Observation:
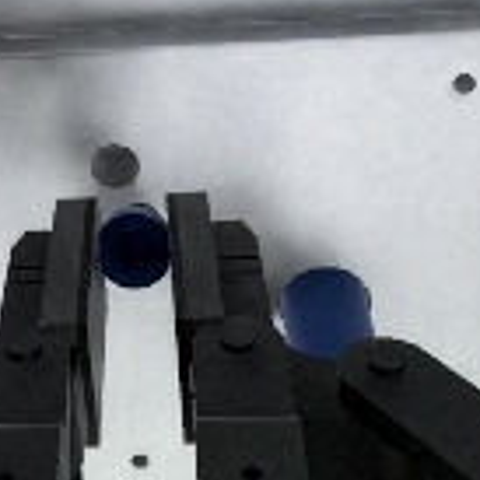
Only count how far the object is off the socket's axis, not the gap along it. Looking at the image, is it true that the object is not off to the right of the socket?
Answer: No
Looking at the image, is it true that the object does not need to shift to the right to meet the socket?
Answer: Yes
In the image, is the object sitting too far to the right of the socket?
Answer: Yes
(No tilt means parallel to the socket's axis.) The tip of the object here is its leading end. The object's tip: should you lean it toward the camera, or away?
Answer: toward
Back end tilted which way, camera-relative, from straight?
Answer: Toward the camera.
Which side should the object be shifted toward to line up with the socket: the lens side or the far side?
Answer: the lens side
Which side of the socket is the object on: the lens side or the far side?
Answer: the far side
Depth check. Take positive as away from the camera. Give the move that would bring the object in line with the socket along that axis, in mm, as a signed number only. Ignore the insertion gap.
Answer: -9
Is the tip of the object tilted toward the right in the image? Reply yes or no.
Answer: yes
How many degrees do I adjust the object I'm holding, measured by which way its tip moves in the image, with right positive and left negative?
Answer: -2°
